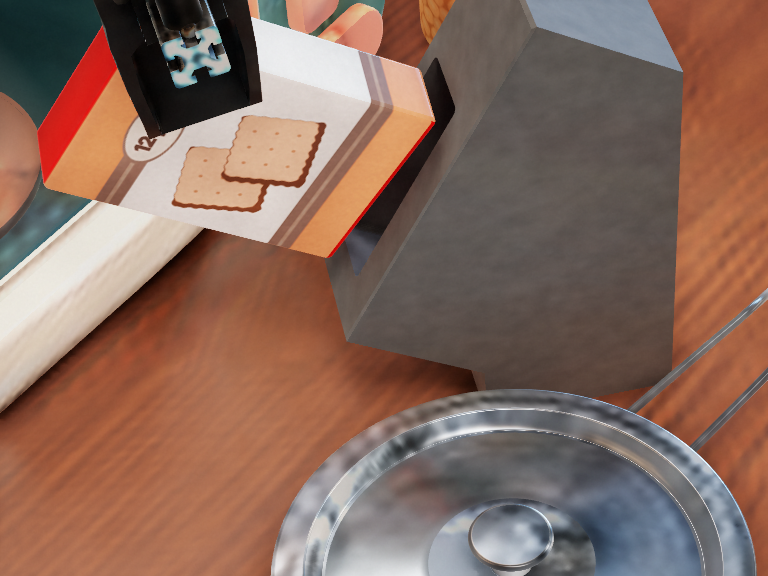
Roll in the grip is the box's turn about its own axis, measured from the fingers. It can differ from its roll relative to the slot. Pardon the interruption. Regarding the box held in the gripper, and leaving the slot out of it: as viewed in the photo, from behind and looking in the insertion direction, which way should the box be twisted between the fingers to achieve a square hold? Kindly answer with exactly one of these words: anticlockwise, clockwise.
anticlockwise
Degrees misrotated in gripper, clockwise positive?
+9°
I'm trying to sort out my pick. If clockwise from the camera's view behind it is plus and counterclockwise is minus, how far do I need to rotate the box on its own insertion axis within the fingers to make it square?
-9°
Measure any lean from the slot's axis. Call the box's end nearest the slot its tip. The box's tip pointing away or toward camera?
away
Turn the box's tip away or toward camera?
toward
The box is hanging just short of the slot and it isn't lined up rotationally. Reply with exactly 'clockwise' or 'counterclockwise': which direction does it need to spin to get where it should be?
counterclockwise
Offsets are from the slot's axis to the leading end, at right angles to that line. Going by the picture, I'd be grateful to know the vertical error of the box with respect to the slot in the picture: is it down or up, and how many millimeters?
Down, 0.7 mm
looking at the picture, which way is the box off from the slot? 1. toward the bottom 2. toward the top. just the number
1
